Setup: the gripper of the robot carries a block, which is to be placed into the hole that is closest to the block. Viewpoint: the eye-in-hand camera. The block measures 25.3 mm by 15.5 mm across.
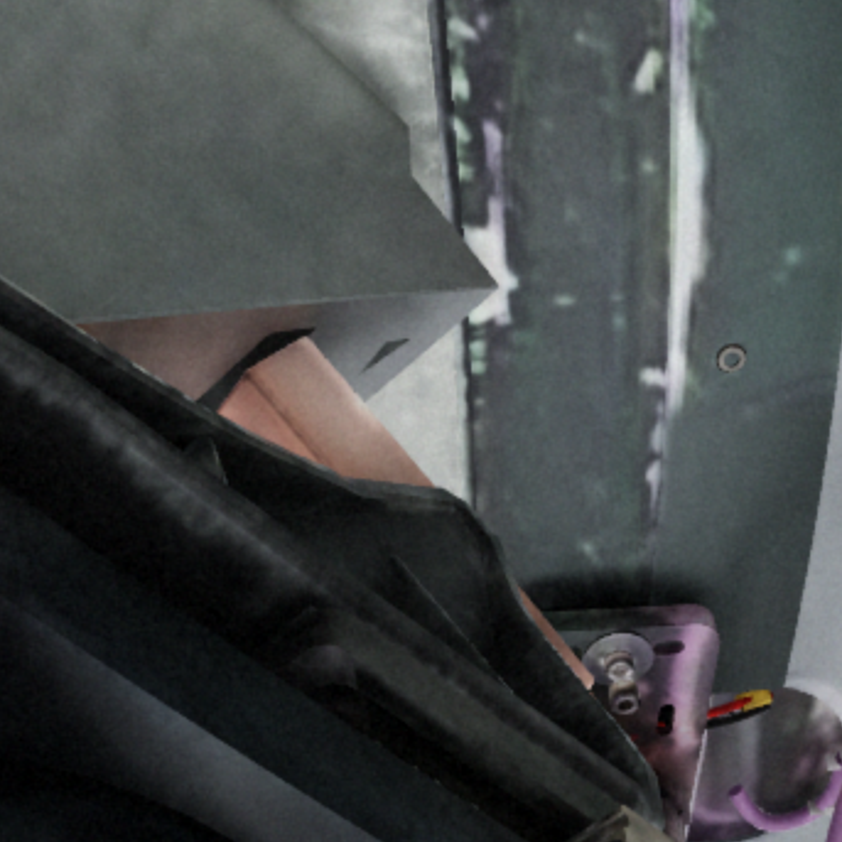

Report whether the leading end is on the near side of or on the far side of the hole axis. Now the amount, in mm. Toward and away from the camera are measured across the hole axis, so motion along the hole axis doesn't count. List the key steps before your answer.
Leading end at (246, 390), hole at (239, 379)
Gap along the axis ≈ 2.2 mm
Pushed straight in, it lands at (239, 380)
Its miss has a component of 0.3 px to the far side
Scale that way ≈ 1.36 px/mm
Offset = 0.3 / 1.36 = 0.2 mm
So: 0.2 mm to the far side

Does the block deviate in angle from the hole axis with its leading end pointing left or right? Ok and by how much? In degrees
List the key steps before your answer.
Leading end at (246, 390)
10 mm back along its center line: (284, 434)
If it were straight, that would be at (280, 437)
The difference has a component of 4.7 px right
At about 5.89 px/mm, that's 4.7 / 5.89 = 0.8 mm
Its back end leans asin(0.8 / 10) = 5° that way, so its leading end points left
So: 5° left

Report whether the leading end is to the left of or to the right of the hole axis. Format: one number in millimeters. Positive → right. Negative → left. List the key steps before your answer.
Leading end at (246, 390), hole at (239, 379)
Gap along the axis ≈ 2.2 mm
Pushed straight in, it lands at (239, 380)
Its miss has a component of 0.4 px left
Scale that way ≈ 5.82 px/mm
Offset = 0.4 / 5.82 = 0.1 mm
So: -0.1

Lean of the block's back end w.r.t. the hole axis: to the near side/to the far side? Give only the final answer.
far side

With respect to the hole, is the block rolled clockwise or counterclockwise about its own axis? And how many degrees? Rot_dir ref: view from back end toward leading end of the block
25° counterclockwise

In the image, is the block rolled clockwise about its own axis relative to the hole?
no

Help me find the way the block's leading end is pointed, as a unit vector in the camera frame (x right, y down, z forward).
[-0.62, -0.75, 0.22]
